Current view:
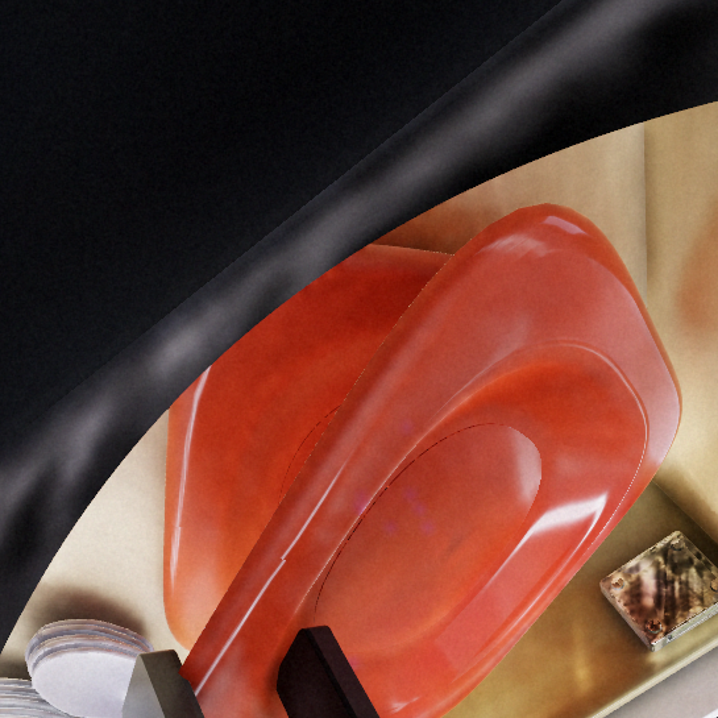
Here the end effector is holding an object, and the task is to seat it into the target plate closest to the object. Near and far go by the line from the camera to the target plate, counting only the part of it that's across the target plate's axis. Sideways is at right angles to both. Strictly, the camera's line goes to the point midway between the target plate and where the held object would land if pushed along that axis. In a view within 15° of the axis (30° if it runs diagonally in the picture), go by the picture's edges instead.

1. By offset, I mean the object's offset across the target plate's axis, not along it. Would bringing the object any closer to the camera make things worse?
Yes
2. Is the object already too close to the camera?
Yes
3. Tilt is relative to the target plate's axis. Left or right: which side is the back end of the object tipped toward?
Right
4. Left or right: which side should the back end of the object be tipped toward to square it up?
Left
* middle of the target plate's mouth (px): (406, 506)
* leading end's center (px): (434, 548)
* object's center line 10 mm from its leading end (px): (458, 571)
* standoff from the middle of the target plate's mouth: 35 mm
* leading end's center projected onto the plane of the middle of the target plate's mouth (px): (383, 471)
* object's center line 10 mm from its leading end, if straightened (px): (451, 574)
